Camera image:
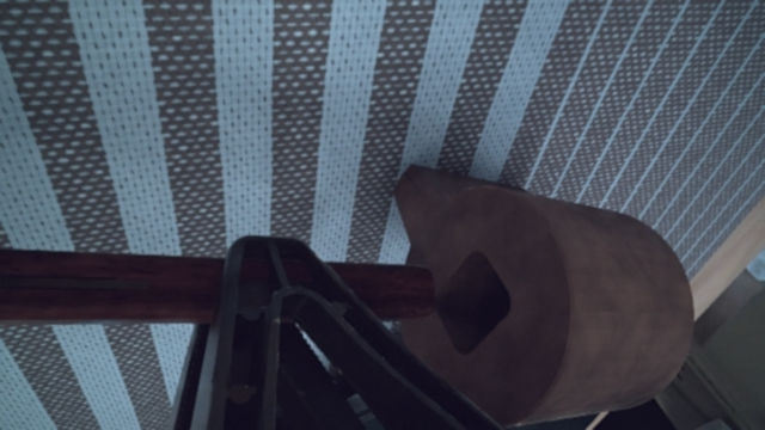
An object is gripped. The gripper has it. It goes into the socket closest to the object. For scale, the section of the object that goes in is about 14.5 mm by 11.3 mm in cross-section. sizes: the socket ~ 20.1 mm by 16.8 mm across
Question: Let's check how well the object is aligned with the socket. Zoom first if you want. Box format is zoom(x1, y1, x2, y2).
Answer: zoom(370, 210, 560, 400)
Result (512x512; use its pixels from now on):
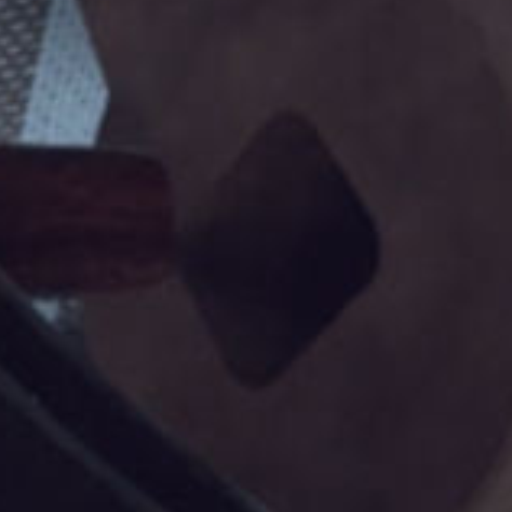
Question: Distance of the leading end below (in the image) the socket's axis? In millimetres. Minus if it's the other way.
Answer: -1.5
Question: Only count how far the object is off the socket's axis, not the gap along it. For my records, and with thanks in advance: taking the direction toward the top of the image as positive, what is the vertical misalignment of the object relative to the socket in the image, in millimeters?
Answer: +1.5 mm
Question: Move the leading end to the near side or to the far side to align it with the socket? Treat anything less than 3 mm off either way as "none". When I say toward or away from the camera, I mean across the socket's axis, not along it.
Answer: near side
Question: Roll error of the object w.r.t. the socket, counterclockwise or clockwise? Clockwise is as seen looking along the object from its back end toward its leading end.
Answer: clockwise
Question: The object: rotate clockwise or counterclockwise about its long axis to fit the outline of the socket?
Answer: counterclockwise
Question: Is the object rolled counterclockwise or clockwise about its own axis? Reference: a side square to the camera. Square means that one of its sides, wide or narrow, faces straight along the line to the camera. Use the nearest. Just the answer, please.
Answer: counterclockwise
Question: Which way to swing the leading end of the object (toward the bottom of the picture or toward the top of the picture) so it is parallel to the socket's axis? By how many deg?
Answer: 0.9° down
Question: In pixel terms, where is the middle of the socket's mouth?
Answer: (269, 249)
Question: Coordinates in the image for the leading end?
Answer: (126, 226)
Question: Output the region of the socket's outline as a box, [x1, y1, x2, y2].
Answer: [163, 90, 396, 409]
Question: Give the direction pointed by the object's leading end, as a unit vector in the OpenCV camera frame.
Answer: [0.81, 0.10, 0.58]
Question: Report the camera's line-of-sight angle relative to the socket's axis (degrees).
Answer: 45.4
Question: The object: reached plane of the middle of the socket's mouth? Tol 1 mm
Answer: no
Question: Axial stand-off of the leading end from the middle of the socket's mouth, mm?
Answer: 9.3 mm
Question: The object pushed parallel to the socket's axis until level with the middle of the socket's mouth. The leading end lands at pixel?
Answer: (211, 230)
